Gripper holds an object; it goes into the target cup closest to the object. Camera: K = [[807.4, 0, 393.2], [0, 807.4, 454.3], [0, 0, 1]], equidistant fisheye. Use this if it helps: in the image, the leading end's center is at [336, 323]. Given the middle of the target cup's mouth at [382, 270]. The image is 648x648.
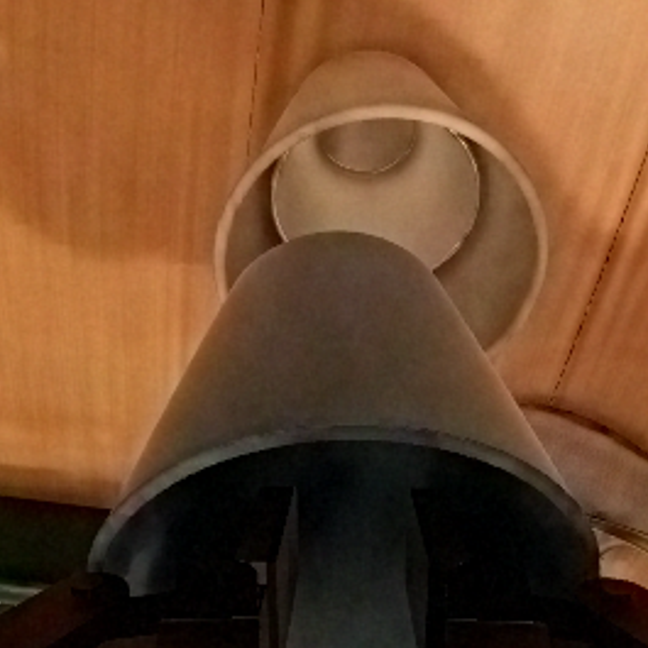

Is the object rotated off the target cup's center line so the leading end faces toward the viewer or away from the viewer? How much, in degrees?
0.5° toward
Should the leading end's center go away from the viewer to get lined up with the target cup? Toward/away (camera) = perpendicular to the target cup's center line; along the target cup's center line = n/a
yes
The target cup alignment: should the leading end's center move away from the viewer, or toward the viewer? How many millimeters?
7 mm away
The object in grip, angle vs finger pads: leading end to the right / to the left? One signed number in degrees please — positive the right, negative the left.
-2.1
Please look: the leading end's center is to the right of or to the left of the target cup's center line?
left
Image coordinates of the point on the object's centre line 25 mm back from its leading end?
[337, 394]
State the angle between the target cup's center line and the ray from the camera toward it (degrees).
31.3
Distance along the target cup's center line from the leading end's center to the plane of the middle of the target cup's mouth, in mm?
34 mm
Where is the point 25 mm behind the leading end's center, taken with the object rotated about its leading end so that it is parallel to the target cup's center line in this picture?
[337, 393]
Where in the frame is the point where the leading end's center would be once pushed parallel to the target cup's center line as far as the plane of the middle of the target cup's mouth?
[335, 249]
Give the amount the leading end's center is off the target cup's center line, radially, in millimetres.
14
